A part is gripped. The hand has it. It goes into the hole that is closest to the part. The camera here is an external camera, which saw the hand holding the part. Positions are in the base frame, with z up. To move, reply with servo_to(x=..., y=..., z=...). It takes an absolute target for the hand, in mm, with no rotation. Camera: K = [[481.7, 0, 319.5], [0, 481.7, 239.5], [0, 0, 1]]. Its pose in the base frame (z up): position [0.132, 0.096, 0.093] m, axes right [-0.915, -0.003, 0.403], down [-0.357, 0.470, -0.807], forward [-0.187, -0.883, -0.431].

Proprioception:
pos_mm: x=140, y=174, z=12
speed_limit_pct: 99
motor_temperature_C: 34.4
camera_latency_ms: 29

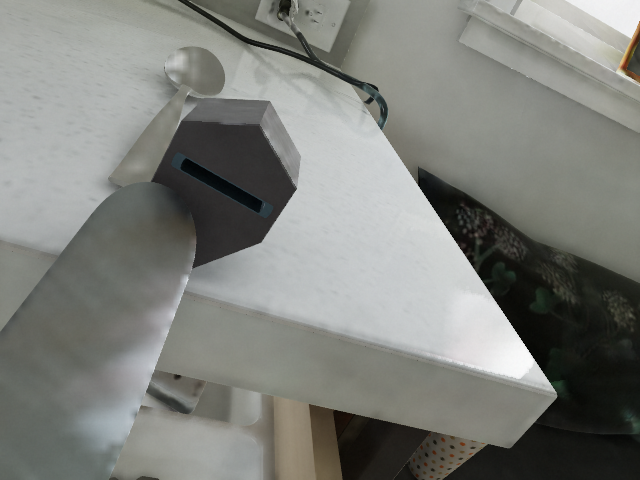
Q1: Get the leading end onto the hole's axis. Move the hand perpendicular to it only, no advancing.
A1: servo_to(x=129, y=174, z=11)
